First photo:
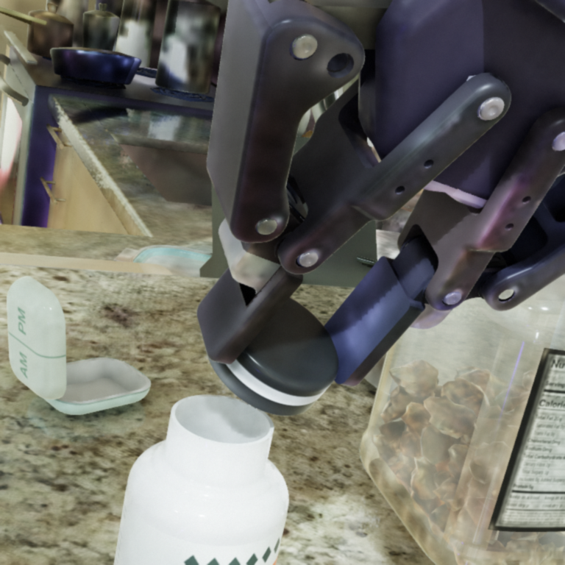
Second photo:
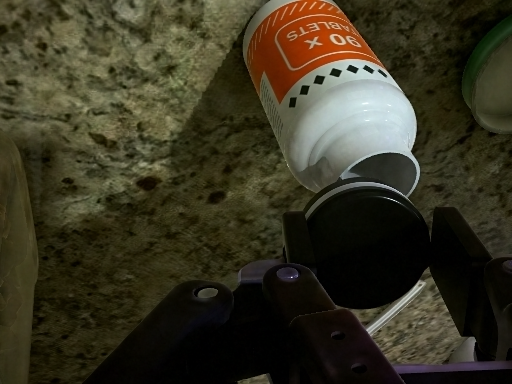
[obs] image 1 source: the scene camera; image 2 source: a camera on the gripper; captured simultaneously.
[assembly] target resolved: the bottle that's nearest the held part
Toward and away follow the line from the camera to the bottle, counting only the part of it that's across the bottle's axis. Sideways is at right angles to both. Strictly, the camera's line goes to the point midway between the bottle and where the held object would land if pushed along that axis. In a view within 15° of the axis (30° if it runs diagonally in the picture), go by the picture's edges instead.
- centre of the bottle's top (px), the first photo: (222, 418)
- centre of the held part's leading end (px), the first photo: (261, 363)
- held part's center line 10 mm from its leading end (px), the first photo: (278, 343)
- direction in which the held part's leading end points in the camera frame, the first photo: [-0.51, 0.67, 0.53]
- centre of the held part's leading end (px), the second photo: (356, 235)
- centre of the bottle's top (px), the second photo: (376, 185)
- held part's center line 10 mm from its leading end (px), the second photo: (363, 248)
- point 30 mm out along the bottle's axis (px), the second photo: (413, 251)
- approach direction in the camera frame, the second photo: [-0.23, -0.67, 0.70]
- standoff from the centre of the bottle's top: 15.8 mm
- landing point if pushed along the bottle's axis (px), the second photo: (340, 201)
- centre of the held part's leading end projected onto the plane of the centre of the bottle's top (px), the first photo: (252, 409)
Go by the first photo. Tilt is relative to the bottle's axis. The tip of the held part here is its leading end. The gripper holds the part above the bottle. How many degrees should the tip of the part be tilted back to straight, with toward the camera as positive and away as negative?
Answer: +18°
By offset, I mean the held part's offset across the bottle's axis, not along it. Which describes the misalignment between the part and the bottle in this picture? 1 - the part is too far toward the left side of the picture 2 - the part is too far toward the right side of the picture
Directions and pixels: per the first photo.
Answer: 2
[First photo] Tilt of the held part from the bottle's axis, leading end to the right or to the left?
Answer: left
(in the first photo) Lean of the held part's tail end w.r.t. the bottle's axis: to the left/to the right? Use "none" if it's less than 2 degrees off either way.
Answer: right
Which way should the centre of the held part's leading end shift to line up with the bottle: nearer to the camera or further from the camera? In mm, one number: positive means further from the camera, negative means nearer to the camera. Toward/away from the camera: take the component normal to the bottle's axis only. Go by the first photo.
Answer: -10.4
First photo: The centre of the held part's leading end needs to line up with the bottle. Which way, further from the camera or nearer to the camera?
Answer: nearer
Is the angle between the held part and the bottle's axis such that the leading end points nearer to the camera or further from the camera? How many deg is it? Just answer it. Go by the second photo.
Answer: 27 degrees further
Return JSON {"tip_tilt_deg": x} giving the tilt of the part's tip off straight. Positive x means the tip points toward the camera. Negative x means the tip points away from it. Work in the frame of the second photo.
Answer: {"tip_tilt_deg": -27}
